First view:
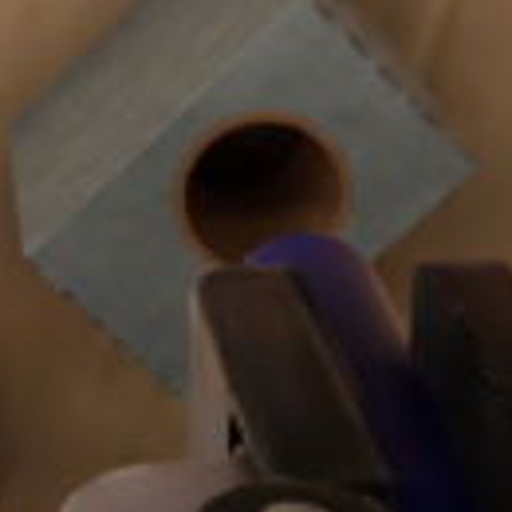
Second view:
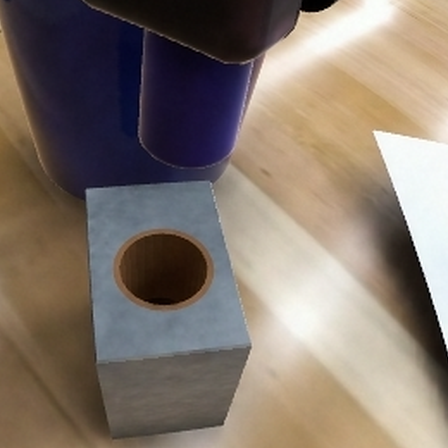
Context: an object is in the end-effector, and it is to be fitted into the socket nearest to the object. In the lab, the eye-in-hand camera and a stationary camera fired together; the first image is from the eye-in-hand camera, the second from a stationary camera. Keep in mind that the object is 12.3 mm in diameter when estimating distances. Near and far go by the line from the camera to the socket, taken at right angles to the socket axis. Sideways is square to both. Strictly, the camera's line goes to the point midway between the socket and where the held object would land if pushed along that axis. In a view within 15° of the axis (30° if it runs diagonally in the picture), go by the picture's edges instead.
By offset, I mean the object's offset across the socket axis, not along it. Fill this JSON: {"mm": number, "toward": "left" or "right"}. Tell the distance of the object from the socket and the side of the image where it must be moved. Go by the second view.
{"mm": 2.0, "toward": "left"}
